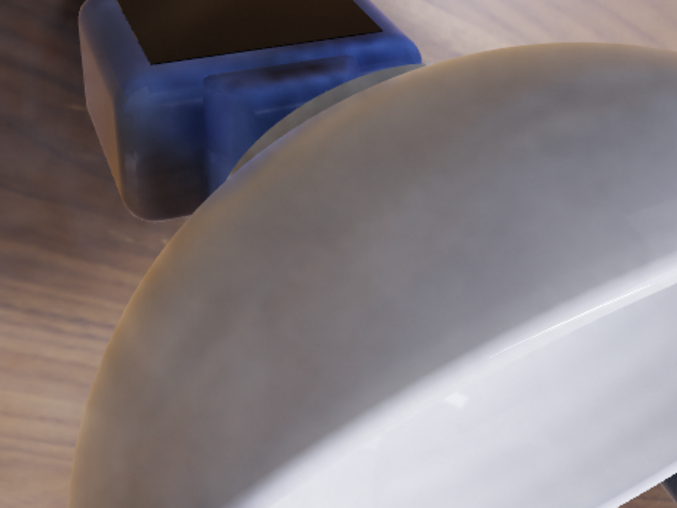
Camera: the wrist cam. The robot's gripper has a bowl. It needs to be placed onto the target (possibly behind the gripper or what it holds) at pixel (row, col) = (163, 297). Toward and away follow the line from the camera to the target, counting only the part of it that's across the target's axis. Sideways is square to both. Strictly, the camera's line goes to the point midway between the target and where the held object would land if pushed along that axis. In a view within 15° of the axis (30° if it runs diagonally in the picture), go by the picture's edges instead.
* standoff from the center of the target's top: 10.5 mm
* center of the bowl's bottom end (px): [354, 166]

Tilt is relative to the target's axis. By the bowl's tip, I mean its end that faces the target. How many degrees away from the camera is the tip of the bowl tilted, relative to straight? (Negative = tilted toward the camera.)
-22°

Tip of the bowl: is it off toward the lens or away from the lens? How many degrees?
Toward the lens, 22°
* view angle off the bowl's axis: 62°
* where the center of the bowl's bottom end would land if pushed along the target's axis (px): [333, 138]
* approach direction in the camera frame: [-0.33, -0.50, 0.80]
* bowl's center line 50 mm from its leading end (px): [487, 405]
